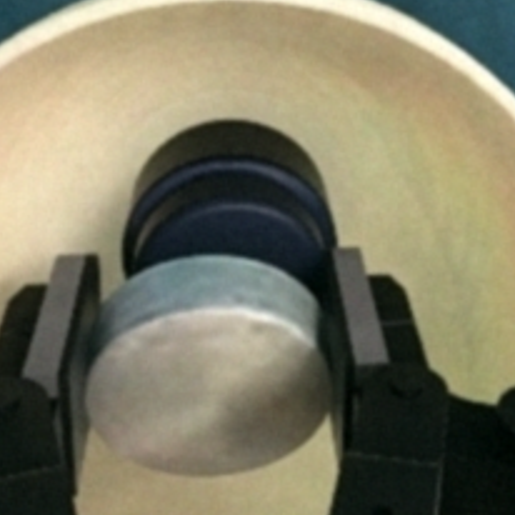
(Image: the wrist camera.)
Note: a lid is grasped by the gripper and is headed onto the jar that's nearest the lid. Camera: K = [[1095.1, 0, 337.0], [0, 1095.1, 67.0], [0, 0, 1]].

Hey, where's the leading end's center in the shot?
[210, 341]
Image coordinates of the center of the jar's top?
[230, 289]
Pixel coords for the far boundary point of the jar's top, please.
[229, 374]
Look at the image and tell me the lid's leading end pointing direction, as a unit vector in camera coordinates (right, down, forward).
[-0.09, -0.55, 0.83]
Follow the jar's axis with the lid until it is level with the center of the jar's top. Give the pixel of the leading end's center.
[211, 317]
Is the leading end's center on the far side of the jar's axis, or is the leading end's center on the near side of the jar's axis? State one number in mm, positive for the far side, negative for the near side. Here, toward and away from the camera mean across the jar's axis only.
5.5
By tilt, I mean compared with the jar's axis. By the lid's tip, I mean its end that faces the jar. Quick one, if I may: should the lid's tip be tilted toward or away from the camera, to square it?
Away
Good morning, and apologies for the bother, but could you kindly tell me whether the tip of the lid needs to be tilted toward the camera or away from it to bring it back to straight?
Away
